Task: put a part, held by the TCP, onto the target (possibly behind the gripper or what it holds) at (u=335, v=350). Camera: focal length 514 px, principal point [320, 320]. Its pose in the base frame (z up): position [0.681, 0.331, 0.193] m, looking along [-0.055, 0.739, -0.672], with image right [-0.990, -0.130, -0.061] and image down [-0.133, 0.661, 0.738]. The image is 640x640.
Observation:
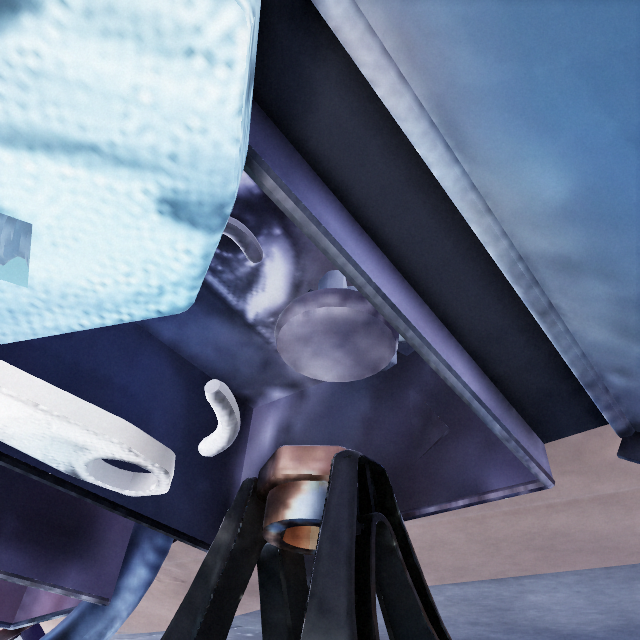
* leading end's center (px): [317, 469]
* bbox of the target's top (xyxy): [275, 309, 394, 385]
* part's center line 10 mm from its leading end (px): [314, 511]
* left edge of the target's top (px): [275, 346]
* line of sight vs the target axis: 51°
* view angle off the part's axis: 64°
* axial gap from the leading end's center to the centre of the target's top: 25.9 mm
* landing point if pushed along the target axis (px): [323, 380]
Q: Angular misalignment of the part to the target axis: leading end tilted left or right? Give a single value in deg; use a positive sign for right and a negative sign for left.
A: +1
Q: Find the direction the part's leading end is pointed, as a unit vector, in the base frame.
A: [-0.01, 0.00, -1.00]
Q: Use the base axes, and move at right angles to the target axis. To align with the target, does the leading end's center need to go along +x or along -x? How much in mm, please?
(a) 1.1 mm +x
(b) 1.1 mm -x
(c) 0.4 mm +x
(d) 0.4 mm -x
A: b
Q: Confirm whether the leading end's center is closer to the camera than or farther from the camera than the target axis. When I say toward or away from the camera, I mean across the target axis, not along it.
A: farther
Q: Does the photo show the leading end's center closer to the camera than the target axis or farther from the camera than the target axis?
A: farther
